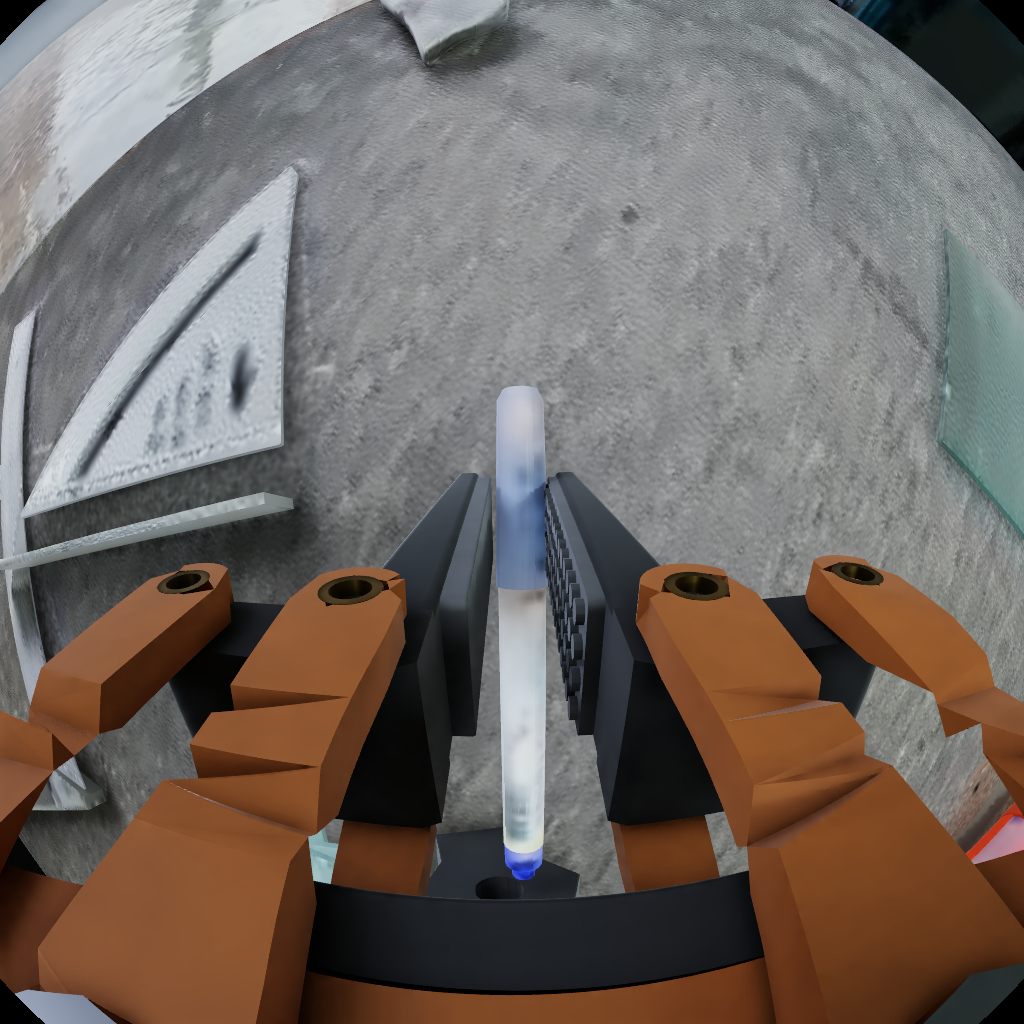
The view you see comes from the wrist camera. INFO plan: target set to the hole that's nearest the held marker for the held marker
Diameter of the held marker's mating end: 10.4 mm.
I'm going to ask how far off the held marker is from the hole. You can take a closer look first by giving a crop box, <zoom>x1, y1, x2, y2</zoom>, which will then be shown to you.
<zoom>420, 760, 630, 970</zoom>
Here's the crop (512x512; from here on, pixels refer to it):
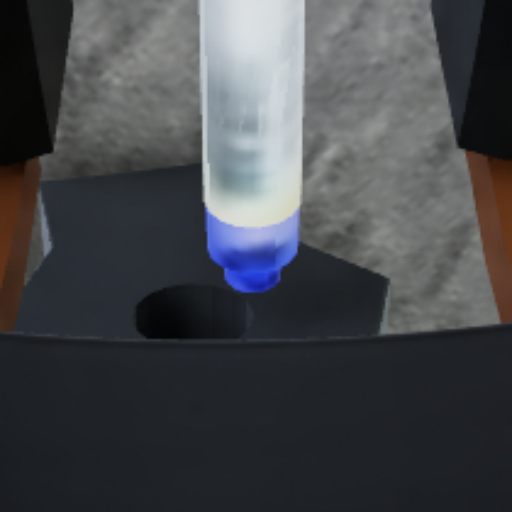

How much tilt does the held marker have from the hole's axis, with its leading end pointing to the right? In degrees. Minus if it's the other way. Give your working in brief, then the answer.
Leading end at (252, 274)
30 mm back along its center line: (252, 85)
If it were straight, that would be at (251, 65)
The difference has a component of 0.0 px to the right
At about 9.19 px/mm, that's 0.0 / 9.19 = 0.0 mm
Its back end leans asin(0.0 / 30) = 0° that way
Answer: 0

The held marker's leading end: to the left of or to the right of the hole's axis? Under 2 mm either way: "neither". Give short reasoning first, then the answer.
Leading end at (252, 274), hole at (192, 316)
Gap along the axis ≈ 9.0 mm
Pushed straight in, it lands at (253, 329)
Its miss has a component of 60.0 px to the right
Scale that way ≈ 8.2 px/mm
Offset = 60.0 / 8.2 = 7.3 mm
Answer: right

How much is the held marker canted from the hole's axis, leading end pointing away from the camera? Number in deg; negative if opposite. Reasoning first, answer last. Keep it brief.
If it were straight, the held marker would be seen about 54° from end-on
It's seen about 46° from end-on
Its back end leans 54 - 46 = 8° nearer to the camera, so its leading end points further from the camera
Answer: 8

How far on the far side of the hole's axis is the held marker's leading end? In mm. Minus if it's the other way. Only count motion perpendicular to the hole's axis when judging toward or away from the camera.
-3.1

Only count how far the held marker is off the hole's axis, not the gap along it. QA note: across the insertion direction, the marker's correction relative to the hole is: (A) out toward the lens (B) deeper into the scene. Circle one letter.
B

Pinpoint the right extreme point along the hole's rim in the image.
(253, 315)

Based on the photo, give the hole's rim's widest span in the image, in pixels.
119 px

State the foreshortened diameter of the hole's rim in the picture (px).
66 px

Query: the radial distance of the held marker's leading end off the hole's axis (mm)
7.9 mm
